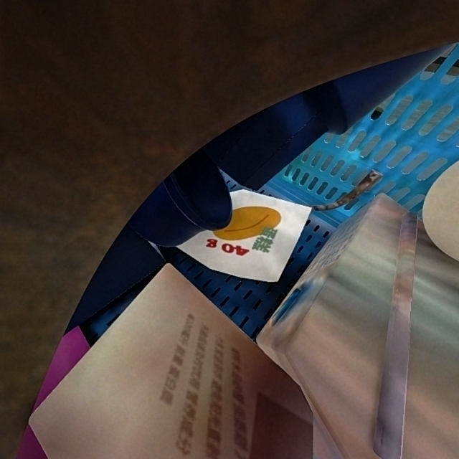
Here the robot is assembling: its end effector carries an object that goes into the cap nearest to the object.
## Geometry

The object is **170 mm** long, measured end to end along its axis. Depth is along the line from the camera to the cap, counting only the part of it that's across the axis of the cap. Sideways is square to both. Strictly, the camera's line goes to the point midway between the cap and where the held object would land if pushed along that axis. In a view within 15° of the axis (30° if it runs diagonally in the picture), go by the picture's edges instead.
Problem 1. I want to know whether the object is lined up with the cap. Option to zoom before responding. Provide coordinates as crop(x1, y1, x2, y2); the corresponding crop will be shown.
crop(80, 50, 280, 250)
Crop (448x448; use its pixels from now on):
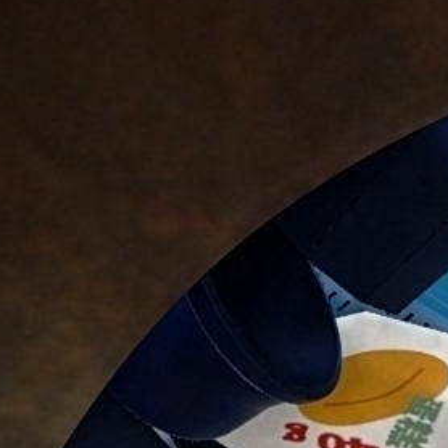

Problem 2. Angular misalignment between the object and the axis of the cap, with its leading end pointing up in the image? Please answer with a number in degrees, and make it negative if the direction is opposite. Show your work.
Leading end at (330, 225)
10 mm back along its center line: (369, 178)
If it were straight, that would be at (379, 194)
The difference has a component of 18.9 px up in the image
At about 6.51 px/mm, that's 18.9 / 6.51 = 2.9 mm
Its tail end leans asin(2.9 / 10) = 17° that way, so its leading end points down in the image
Answer: -17

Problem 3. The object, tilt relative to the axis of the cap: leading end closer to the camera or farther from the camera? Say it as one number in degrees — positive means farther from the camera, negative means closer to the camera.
2

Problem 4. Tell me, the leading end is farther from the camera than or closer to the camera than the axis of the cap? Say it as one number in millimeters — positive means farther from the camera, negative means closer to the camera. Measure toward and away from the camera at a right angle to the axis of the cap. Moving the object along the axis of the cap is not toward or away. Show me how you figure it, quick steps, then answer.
Leading end at (330, 225), cap at (283, 292)
Gap along the axis ≈ 15.4 mm
Pushed straight in, it lands at (266, 265)
Its miss has a component of 0.9 px closer to the camera
Scale that way ≈ 2.12 px/mm
Offset = 0.9 / 2.12 = 0.4 mm
Answer: -0.4

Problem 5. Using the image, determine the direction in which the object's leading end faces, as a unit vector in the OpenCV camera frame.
[-0.66, 0.52, 0.54]
